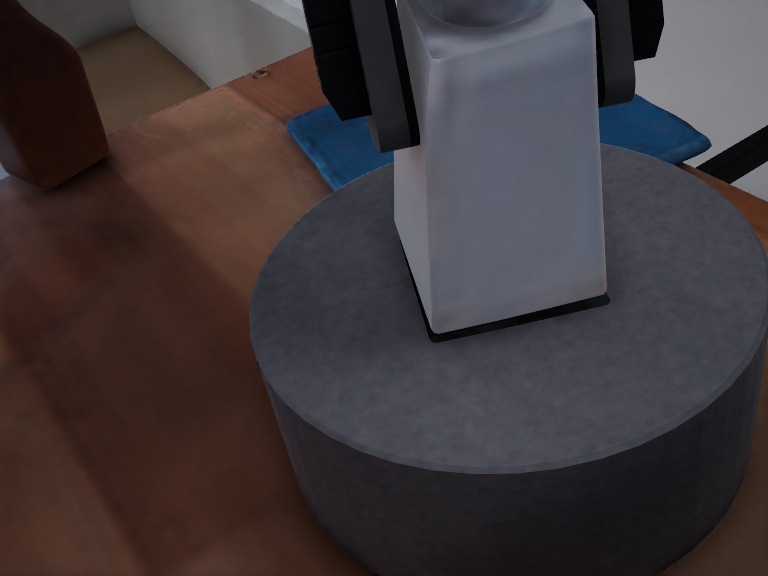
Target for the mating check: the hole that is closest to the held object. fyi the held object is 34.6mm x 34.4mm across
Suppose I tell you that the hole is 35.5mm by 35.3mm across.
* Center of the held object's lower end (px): (494, 255)
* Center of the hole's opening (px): (498, 268)
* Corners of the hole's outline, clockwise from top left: (399, 238), (556, 203), (612, 303), (430, 344)
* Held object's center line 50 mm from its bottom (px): (486, 35)
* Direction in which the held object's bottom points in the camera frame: [0.11, 0.69, 0.72]
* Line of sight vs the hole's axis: 51°
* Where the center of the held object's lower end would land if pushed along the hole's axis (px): (496, 269)
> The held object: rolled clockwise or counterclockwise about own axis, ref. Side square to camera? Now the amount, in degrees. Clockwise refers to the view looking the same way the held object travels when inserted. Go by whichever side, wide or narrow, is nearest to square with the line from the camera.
Counterclockwise, 15°
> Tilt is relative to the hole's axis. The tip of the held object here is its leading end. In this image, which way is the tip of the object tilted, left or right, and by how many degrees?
Left, 2 degrees
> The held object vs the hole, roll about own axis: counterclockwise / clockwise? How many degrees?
Counterclockwise, 2°
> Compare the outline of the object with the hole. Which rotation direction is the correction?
Clockwise
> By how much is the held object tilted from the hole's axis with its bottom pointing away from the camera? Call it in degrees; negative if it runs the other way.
7
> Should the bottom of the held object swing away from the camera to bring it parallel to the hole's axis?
No
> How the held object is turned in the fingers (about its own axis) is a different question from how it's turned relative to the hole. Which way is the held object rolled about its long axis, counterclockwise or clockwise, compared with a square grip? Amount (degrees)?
Counterclockwise, 2°
